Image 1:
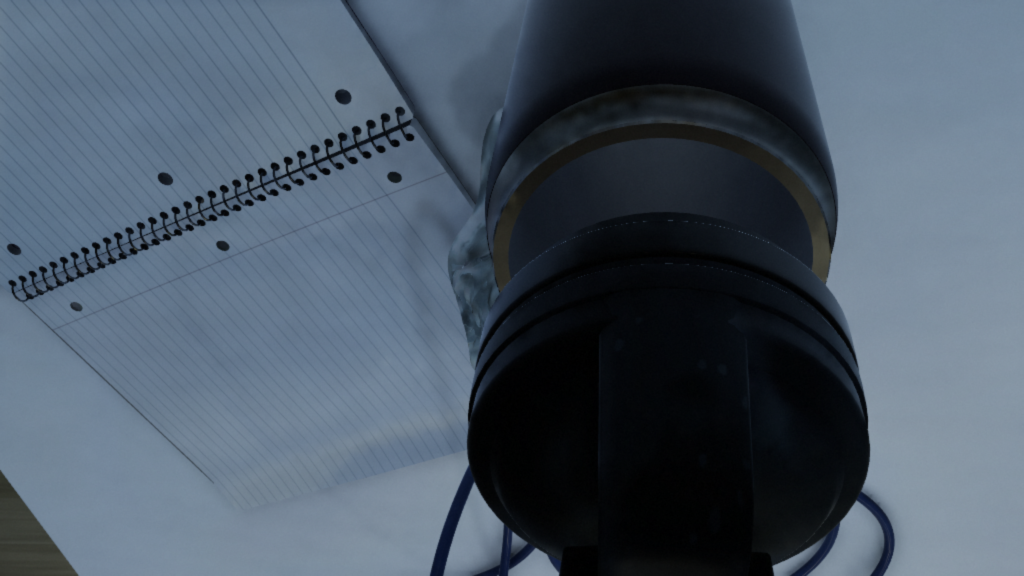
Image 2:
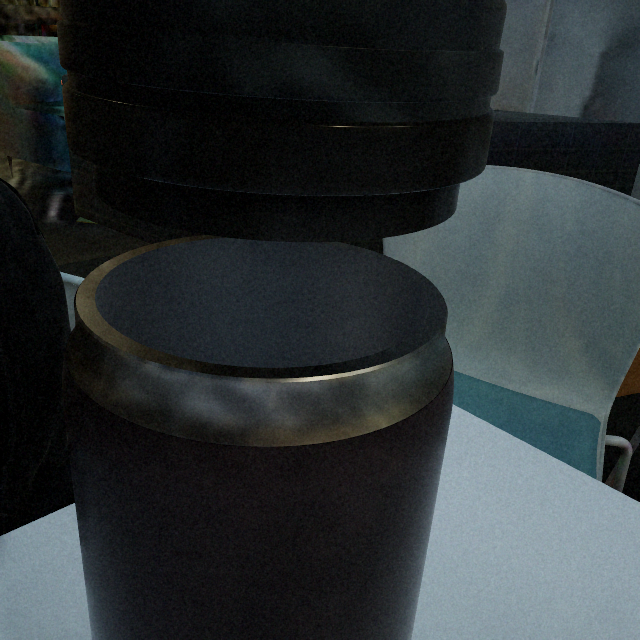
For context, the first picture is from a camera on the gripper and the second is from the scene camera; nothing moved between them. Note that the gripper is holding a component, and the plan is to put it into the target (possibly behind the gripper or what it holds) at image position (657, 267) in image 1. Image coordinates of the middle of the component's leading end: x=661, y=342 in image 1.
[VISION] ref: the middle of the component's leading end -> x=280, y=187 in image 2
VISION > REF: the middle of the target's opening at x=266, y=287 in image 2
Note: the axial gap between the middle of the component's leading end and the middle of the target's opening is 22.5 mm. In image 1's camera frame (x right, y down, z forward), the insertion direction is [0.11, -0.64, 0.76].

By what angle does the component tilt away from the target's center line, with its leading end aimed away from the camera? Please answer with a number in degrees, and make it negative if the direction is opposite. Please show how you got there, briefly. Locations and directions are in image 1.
If it were straight, the component would be seen about 43° from end-on
It's seen about 43° from end-on
Its back end leans 43 - 43 = 0°
So: 0

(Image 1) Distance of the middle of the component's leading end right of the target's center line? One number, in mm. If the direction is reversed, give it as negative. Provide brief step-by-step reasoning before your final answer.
Leading end at x=661, y=342, target at x=657, y=267
Gap along the axis ≈ 22.5 mm
Pushed straight in, it lands at x=660, y=276
Its miss has a component of 2.8 px right
Scale that way ≈ 4.32 px/mm
Offset = 2.8 / 4.32 = 0.6 mm
So: 0.6

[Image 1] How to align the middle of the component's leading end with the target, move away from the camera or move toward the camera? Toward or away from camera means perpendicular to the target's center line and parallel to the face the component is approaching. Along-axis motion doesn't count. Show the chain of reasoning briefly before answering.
Image 1: leading end at x=661, y=342, target at x=657, y=267
Image 2: leading end at x=280, y=187, target at x=266, y=287
Let g be the gap along the axis, d the offset away from image 1's camera, and s the offset to the right in image 1
s ≈ 0.6 mm
In image 1 it looks 16.3 mm out along the axis: 0.62 g + 0.78 d = 16.3
In image 2 it looks 20.1 mm out along the axis: 0.92 g - 0.31 d + 0.22 s = 20.1
Solving: g = 22.7 mm, d = 2.9 mm
So: Toward
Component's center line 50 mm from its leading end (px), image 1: x=663, y=532
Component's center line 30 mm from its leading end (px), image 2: x=286, y=20
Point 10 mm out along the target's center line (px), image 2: x=267, y=243
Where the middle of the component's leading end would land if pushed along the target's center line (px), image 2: x=276, y=291
